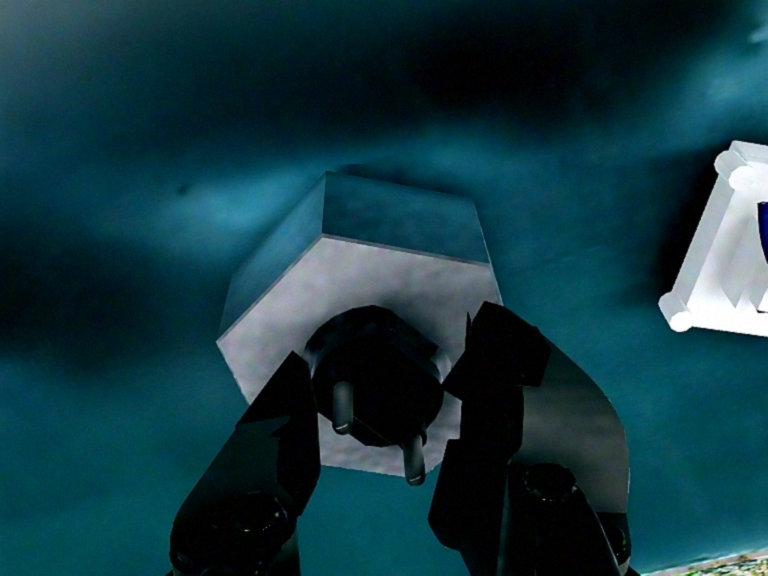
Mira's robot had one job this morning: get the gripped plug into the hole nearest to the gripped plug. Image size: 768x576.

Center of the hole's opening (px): (375, 369)
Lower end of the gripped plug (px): (376, 378)
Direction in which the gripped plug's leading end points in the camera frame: [-0.03, -0.45, 0.89]
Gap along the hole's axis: 3.3 mm
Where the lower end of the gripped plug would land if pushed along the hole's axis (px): (376, 369)
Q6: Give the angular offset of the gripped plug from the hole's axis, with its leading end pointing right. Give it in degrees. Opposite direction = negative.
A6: 0
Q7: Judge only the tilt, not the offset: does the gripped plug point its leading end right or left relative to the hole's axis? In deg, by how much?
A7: 0 degrees
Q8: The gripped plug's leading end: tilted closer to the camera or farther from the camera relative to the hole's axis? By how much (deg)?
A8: 4 degrees farther
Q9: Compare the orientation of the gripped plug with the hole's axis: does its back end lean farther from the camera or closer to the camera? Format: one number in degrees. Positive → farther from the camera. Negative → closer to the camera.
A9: -4
